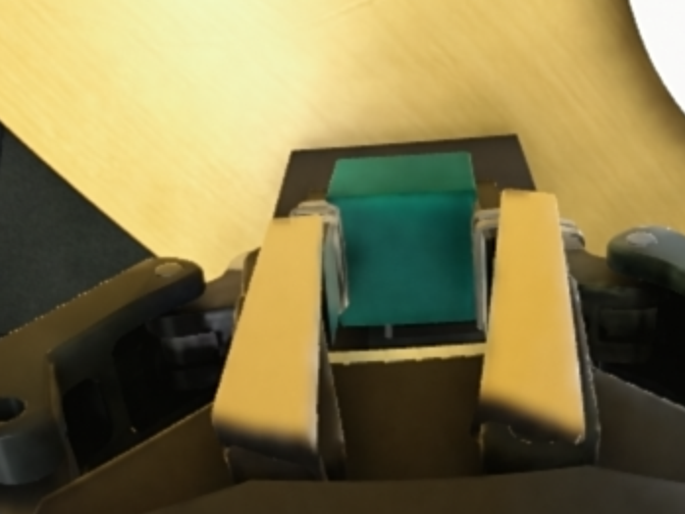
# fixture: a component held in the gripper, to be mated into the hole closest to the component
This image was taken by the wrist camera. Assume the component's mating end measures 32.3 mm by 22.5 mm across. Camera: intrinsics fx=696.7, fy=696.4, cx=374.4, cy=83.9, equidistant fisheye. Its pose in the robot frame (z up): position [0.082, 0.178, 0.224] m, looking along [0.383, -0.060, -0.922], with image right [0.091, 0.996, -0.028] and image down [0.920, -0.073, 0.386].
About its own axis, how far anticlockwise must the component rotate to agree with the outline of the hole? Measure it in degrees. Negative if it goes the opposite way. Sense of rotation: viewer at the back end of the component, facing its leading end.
+2
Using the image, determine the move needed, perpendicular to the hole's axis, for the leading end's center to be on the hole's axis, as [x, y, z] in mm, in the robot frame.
[0.0, 10.1, -2.0]
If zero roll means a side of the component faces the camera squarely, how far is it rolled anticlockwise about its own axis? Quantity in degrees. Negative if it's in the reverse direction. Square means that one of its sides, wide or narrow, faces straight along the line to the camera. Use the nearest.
-3
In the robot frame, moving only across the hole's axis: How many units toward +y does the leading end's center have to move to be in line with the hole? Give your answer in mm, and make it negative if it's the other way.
+10.1
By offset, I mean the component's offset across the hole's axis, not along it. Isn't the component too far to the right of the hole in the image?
No
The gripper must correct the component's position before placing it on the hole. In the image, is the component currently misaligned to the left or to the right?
To the left
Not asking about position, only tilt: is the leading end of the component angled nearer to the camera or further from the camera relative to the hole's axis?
nearer
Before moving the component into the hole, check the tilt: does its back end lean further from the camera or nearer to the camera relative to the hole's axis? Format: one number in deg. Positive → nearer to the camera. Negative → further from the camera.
-7
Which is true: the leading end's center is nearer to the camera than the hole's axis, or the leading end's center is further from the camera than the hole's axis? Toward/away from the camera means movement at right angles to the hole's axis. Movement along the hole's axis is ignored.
nearer
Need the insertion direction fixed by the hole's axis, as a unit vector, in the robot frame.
[1.00, 0.00, 0.00]
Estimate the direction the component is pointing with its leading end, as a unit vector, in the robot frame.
[0.99, 0.00, 0.12]
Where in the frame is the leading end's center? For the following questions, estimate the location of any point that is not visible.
[410, 298]
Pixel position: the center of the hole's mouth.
[451, 302]
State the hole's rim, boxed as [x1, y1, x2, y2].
[385, 269, 523, 338]
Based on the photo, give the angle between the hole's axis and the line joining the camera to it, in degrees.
49°
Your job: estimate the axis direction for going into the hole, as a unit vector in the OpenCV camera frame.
[0.09, 0.92, 0.38]
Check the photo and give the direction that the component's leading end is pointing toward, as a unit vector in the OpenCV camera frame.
[0.09, 0.96, 0.27]
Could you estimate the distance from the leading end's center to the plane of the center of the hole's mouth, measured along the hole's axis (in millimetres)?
3.9 mm
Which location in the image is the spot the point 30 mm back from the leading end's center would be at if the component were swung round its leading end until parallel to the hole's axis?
[401, 196]
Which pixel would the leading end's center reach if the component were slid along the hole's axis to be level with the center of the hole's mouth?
[411, 310]
